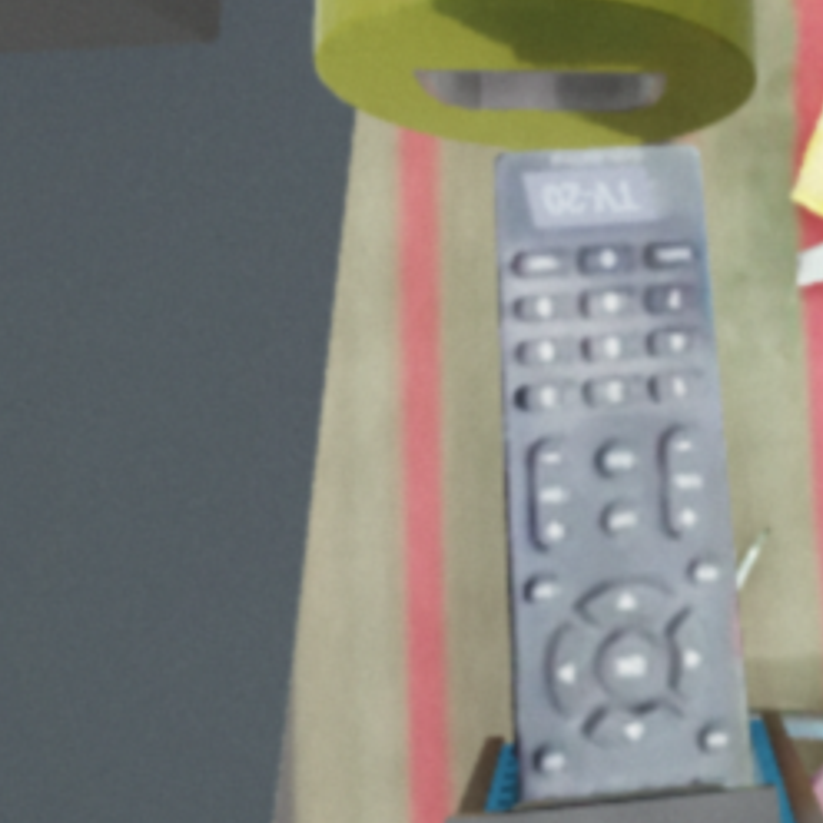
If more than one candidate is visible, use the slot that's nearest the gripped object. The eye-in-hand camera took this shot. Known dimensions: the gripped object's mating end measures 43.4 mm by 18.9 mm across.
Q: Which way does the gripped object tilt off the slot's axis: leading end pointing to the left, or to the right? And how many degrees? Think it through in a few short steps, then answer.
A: Leading end at [597, 160]
50 mm back along its center line: [612, 388]
If it were straight, that would be at [600, 389]
The difference has a component of 10.9 px to the right
At about 4.71 px/mm, that's 10.9 / 4.71 = 2.3 mm
Its rear end leans asin(2.3 / 50) = 3° that way, so its leading end points to the left
Final answer: Left, 3°

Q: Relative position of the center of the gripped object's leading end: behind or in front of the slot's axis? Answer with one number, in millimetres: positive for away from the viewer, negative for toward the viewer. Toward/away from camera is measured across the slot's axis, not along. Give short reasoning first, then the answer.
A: Leading end at [597, 160], slot at [545, 92]
Gap along the axis ≈ 17.6 mm
Pushed straight in, it lands at [596, 82]
Its miss has a component of 11.6 px toward the viewer
Scale that way ≈ 1.58 px/mm
Offset = 11.6 / 1.58 = 7.3 mm
Final answer: -7.3

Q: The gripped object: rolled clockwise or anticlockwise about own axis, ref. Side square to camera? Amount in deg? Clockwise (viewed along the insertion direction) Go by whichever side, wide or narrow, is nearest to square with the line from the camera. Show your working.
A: Across its leading end, its midline runs from [498, 164] to [694, 156]
Square to the camera, that would run from [498, 164] to [694, 156]
So it's rolled about 0°
Final answer: 0°
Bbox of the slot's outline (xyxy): [429, 72, 652, 109]
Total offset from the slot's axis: 13.5 mm
